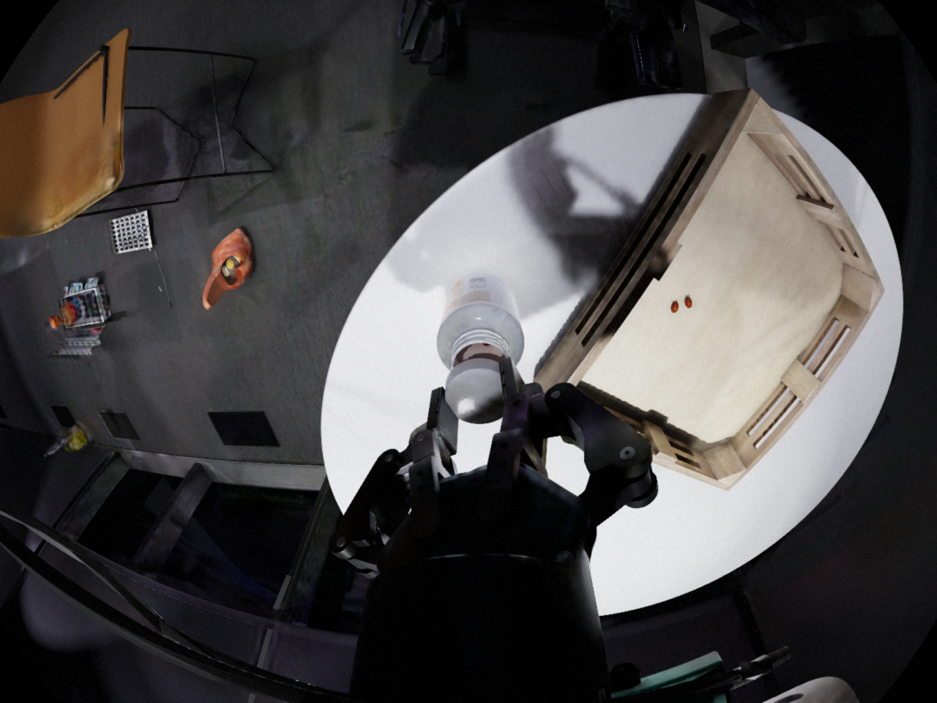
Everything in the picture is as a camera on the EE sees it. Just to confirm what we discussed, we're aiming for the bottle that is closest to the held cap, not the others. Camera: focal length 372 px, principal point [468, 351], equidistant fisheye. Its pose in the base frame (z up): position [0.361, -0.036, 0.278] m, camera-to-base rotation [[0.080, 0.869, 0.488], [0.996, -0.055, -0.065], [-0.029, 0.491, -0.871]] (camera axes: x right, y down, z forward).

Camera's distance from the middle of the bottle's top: 21.4 cm
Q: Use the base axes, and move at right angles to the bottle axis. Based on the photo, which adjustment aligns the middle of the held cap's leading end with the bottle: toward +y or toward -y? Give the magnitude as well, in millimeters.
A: 1 mm +y
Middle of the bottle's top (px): [480, 366]
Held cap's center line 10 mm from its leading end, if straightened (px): [479, 397]
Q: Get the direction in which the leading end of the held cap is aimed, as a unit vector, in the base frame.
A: [-0.02, -0.02, -1.00]
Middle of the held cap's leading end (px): [479, 386]
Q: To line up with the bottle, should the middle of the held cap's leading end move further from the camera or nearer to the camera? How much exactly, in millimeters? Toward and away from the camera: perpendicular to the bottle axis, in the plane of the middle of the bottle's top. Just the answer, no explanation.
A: 12 mm nearer
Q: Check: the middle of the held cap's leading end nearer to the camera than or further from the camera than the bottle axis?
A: Further
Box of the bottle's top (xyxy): [450, 340, 510, 391]
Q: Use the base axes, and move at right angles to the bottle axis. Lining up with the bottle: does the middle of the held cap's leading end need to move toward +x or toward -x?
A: -x
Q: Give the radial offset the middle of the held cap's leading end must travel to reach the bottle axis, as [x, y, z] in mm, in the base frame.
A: [-11.5, 1.1, 0.0]
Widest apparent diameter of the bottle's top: 60 px
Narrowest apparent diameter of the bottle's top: 51 px
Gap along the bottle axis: 4 mm
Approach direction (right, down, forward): [0.03, -0.49, 0.87]
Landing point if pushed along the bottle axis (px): [479, 383]
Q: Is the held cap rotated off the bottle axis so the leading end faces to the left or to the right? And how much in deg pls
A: 1° left
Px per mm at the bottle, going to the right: 1.7
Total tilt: 2°
